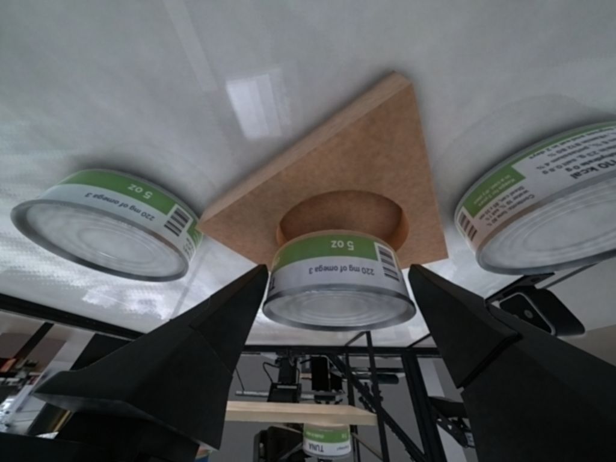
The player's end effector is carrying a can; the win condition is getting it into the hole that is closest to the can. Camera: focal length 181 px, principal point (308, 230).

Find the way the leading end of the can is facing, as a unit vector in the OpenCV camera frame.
[0.04, -0.78, 0.63]
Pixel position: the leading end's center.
(332, 264)
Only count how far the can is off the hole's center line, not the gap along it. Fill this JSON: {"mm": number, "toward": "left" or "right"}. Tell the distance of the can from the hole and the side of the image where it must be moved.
{"mm": 6.2, "toward": "right"}
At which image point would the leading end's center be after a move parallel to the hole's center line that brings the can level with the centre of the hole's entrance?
(332, 254)
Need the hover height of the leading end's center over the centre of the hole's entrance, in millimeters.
8.2
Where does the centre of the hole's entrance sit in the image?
(339, 241)
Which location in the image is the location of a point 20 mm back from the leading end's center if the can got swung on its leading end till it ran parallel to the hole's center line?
(334, 291)
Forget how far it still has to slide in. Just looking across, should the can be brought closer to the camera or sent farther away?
closer
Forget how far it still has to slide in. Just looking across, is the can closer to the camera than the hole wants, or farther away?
farther away
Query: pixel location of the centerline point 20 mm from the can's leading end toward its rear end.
(334, 292)
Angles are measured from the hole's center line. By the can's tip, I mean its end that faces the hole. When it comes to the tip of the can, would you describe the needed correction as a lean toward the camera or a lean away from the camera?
Away
